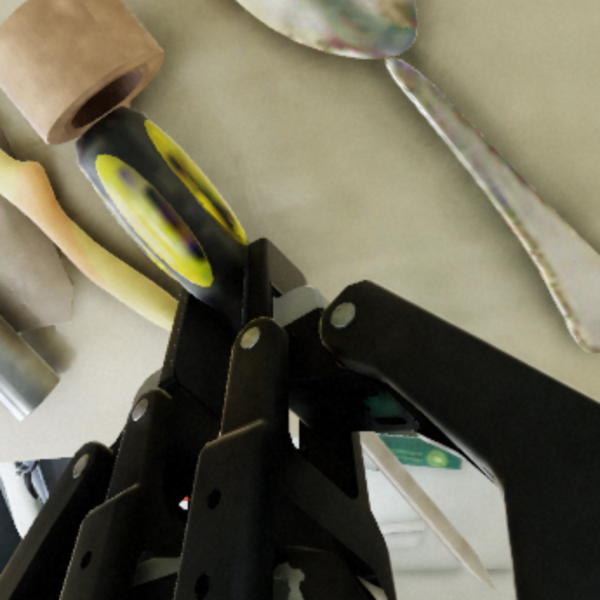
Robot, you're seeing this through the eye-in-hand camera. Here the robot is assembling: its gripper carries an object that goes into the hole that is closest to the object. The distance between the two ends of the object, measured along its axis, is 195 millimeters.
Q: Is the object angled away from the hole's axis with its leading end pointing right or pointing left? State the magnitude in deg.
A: left, 1 degree
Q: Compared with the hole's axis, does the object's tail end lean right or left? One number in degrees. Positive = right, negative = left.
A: 1
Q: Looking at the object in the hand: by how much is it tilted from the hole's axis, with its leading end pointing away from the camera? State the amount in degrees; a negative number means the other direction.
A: -4
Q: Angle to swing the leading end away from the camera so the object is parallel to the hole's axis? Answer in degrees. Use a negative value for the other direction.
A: 4
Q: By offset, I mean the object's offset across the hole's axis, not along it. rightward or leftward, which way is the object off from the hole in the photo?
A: leftward
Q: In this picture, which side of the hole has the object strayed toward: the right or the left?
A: It has strayed toward the left.
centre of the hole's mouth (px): (108, 99)
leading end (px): (97, 122)
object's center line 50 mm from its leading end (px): (208, 253)
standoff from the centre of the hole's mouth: 2.7 mm
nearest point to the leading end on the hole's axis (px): (114, 107)
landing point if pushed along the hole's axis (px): (91, 115)
